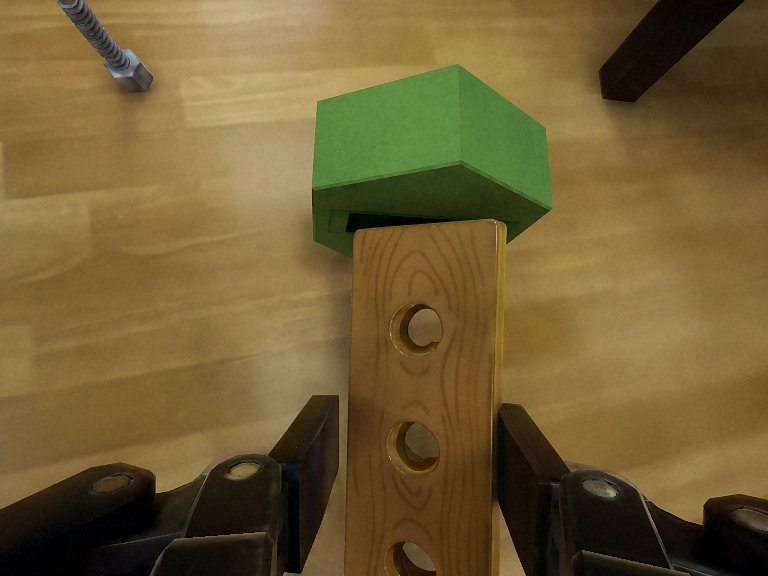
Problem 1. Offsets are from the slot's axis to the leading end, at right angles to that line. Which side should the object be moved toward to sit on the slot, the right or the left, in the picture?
left

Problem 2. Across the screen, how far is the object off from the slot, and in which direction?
1.6 mm to the right

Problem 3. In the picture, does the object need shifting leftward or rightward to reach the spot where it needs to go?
It needs shifting leftward.

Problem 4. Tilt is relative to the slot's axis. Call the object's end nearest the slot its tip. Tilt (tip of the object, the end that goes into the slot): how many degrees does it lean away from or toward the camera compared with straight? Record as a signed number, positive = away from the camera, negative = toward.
-13°

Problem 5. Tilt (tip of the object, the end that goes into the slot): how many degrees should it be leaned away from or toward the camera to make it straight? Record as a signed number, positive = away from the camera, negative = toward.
13°

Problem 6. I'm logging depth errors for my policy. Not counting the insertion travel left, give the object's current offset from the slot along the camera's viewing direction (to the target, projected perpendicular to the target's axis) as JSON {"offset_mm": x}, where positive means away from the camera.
{"offset_mm": -19.6}

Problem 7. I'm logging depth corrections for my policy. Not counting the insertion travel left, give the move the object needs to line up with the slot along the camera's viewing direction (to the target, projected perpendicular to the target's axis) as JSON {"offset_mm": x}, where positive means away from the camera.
{"offset_mm": 19.6}

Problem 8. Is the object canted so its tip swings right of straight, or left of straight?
Right
